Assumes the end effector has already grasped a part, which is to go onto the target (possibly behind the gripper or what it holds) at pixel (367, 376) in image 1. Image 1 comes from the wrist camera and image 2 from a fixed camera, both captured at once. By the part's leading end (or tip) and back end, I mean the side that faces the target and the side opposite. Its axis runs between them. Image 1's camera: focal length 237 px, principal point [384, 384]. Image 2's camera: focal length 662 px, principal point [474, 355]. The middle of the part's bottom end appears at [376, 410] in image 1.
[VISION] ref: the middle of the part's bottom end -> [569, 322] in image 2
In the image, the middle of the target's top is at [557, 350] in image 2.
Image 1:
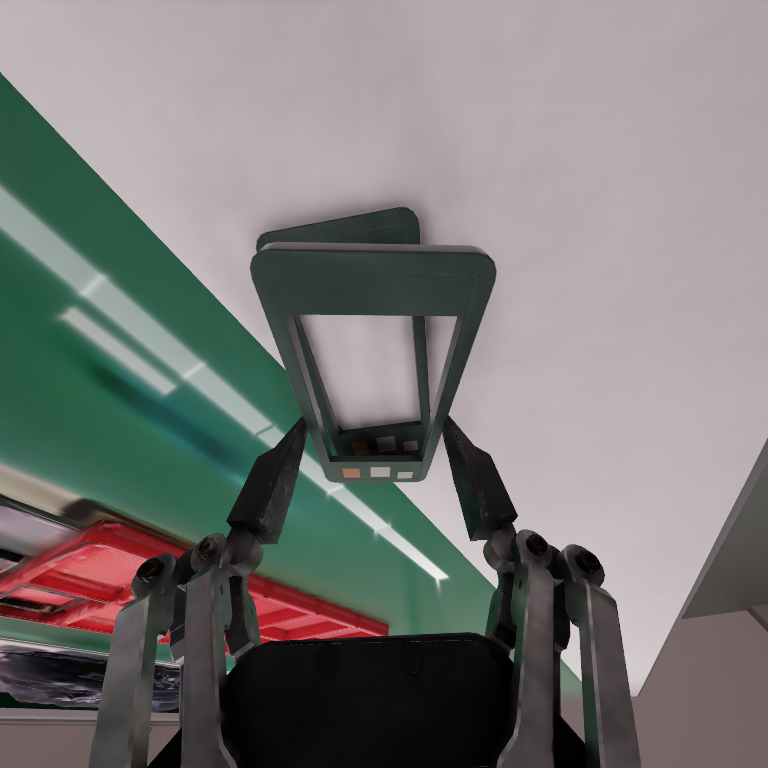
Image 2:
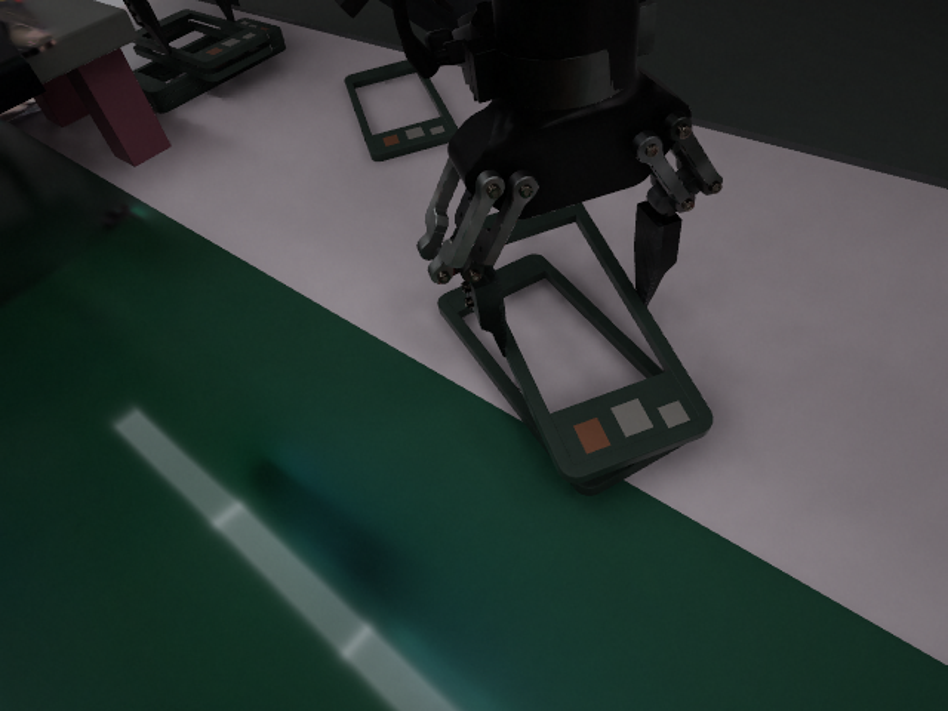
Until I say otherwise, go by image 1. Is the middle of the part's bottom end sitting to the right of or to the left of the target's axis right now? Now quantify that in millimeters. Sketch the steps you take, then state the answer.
Leading end at [376, 410], target at [367, 376]
Gap along the axis ≈ 25.5 mm
Pushed straight on, it lands at [376, 384]
Its miss has a component of 8.9 px right
Scale that way ≈ 1.57 px/mm
Offset = 8.9 / 1.57 = 5.7 mm
Answer: Right, 5.7 mm
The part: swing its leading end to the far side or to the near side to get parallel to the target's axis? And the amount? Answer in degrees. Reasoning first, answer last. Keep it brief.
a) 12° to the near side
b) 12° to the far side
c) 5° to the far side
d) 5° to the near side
Leading end at [376, 410]
10 mm back along its center line: [375, 425]
If it were straight, that would be at [375, 422]
The difference has a component of 2.8 px to the far side
At about 1.4 px/mm, that's 2.8 / 1.4 = 2.0 mm
Its back end leans asin(2.0 / 10) = 12° that way, so its leading end points to the near side
Answer: b
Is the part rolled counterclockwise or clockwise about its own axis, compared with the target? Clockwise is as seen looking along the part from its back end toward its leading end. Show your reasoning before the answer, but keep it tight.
Across its leading end, its midline runs from [306, 410] to [444, 410]
Matched to the target, that would run from [309, 417] to [446, 402]
So it's rolled about 10° clockwise
Answer: Clockwise
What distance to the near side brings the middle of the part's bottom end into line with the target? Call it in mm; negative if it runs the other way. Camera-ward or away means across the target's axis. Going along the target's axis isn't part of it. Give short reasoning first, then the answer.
Image 1: leading end at [376, 410], target at [367, 376]
Image 2: leading end at [569, 322], target at [557, 350]
Let g be the gap along the axis, d the offset away from image 1's camera, and s the offset to the right in image 1
s ≈ 5.7 mm
In image 1 it looks 18.4 mm out along the axis: 0.53 g + 0.85 d - 0.03 s = 18.4
In image 2 it looks 14.4 mm out along the axis: 0.68 g - 0.7 d + 0.23 s = 14.4
Solving: g = 25.4 mm, d = 6.0 mm
Answer: 6.0
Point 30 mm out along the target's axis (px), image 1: [365, 406]
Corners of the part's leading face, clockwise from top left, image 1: [248, 241], [498, 246], [423, 473], [328, 474]
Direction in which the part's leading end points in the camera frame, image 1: [-0.01, -0.71, 0.70]
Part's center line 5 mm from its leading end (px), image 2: [569, 317]
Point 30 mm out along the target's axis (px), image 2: [554, 312]
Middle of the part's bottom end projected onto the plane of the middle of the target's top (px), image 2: [570, 355]
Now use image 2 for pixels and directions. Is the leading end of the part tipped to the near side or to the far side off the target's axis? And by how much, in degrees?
Far side, 11°
